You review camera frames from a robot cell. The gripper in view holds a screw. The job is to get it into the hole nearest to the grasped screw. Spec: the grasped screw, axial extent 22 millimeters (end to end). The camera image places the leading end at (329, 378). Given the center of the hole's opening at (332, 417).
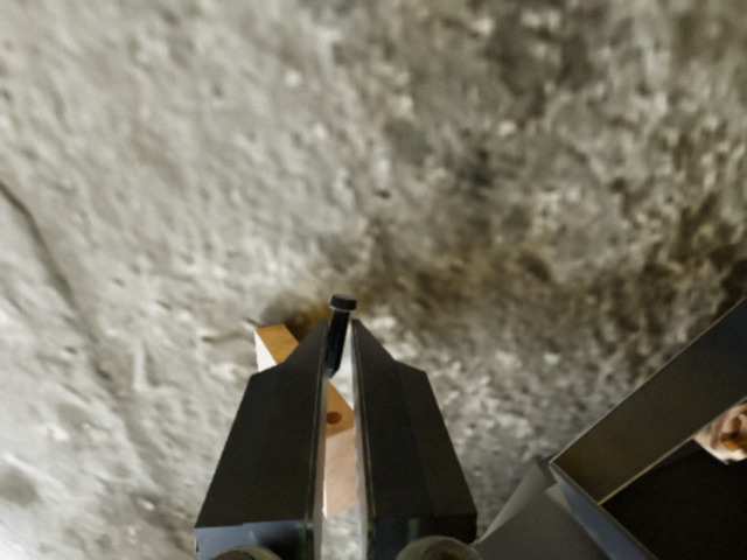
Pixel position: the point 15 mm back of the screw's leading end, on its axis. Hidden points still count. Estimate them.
(339, 323)
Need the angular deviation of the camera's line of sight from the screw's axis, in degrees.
68.1
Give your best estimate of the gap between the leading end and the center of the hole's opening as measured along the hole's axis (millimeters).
16.8
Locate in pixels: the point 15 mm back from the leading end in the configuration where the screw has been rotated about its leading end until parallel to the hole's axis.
(327, 326)
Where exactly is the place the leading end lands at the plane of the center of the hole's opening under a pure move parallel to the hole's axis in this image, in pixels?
(330, 429)
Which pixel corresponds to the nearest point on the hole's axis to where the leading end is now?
(331, 368)
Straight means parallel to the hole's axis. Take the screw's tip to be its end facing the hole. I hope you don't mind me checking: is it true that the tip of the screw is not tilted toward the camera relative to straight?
No
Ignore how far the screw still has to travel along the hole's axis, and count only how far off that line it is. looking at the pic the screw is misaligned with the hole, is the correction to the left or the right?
to the right
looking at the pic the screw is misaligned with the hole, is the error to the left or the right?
to the left
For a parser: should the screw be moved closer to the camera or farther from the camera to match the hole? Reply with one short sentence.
It should be moved farther from the camera.
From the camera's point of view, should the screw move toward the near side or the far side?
Toward the far side.
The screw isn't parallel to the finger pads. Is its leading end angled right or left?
left
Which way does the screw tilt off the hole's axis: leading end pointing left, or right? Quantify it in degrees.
11.6° left
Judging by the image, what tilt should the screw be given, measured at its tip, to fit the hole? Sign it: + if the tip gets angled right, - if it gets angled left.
11.6°
